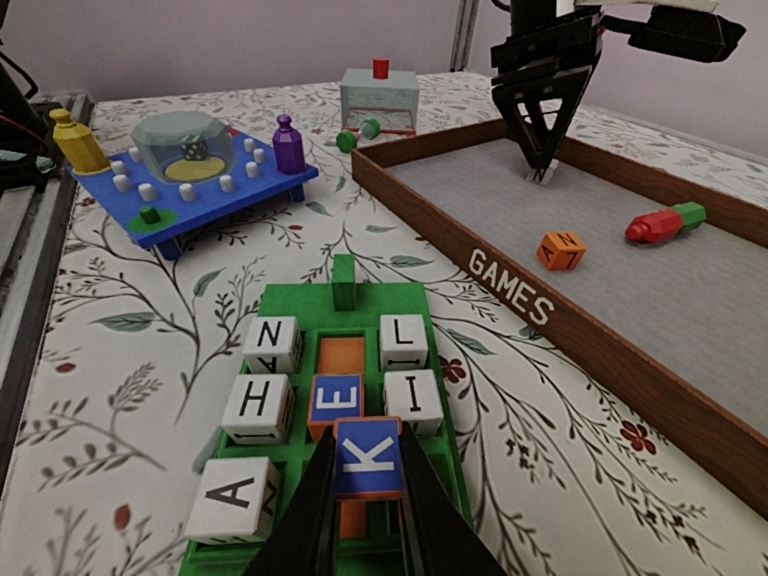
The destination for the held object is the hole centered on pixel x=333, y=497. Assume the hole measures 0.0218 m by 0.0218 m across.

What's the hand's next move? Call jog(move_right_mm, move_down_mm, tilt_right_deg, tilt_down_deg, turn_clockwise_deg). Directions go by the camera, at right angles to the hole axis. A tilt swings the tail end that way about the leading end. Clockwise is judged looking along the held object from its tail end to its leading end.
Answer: jog(-11.6, 6.7, 0, -7, 0)
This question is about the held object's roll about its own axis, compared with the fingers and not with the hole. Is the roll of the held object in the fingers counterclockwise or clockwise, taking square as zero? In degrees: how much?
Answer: 0°
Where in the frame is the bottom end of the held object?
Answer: [368, 464]
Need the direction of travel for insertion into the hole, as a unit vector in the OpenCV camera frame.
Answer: [-0.04, 0.70, 0.71]
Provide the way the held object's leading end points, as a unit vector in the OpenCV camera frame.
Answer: [-0.04, 0.60, 0.80]
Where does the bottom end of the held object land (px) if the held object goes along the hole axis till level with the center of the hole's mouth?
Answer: [368, 475]
